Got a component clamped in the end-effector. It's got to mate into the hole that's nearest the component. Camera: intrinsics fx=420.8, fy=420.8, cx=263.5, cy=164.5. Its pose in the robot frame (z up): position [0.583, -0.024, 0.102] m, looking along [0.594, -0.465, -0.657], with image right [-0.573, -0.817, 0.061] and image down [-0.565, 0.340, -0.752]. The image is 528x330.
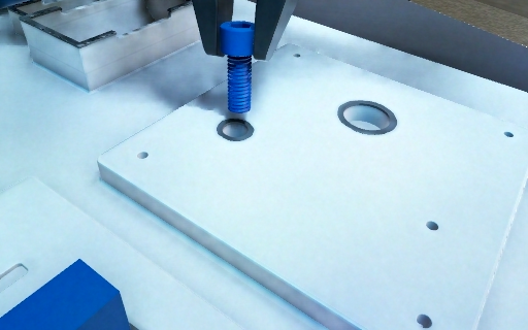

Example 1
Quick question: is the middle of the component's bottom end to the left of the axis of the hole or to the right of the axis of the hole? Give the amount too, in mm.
1 mm right
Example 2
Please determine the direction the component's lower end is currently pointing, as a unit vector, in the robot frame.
[-0.15, 0.07, -0.99]
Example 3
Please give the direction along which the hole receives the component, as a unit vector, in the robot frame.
[0.00, 0.00, -1.00]
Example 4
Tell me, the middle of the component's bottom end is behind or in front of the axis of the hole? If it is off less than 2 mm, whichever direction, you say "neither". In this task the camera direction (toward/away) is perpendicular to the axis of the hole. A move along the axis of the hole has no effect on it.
Behind
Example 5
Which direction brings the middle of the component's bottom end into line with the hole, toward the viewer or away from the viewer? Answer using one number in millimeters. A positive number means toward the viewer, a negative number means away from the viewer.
4
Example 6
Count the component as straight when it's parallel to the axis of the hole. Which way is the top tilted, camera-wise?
Away from the camera.
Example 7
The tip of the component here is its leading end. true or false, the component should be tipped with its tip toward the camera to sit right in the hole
false
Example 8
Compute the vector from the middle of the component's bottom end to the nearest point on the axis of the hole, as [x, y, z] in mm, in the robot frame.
[-3.1, 3.4, 0.0]
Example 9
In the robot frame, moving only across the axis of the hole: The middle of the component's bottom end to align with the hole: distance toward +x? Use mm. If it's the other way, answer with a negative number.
-3
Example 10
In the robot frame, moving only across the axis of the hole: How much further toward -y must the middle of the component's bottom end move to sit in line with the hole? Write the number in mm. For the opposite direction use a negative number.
-3
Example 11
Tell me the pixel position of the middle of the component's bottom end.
[239, 109]
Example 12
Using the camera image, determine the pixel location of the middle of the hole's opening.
[235, 129]
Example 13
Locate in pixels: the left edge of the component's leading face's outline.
[227, 108]
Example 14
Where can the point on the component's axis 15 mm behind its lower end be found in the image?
[239, 66]
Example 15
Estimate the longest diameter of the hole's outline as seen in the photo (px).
26
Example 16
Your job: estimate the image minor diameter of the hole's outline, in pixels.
15
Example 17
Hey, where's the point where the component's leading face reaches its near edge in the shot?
[239, 114]
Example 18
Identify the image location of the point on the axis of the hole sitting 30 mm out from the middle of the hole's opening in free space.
[237, 47]
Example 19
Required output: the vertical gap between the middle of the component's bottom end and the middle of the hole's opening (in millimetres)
5
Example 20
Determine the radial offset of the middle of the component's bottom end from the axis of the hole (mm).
5
